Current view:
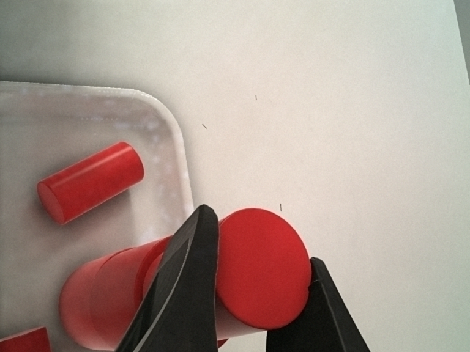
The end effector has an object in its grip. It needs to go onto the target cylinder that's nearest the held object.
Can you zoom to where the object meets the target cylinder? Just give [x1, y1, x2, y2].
[60, 102, 310, 352]
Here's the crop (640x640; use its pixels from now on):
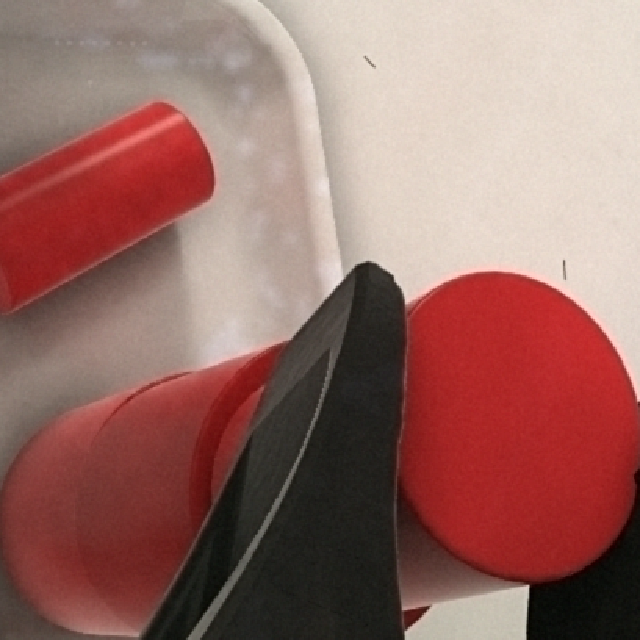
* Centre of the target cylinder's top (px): (339, 489)
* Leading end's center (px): (328, 492)
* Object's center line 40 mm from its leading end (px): (478, 435)
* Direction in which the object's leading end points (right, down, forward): [-0.50, 0.34, 0.79]
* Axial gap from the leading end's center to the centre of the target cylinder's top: 2.5 mm
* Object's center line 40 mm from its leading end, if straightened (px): (491, 469)
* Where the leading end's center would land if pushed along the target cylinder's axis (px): (320, 493)
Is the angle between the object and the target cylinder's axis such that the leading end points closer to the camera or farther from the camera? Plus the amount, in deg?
Farther, 1°
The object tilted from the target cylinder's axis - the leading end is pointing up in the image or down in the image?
Down
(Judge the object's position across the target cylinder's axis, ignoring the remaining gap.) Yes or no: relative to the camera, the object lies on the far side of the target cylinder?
No
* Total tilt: 6°
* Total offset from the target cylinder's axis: 3.1 mm
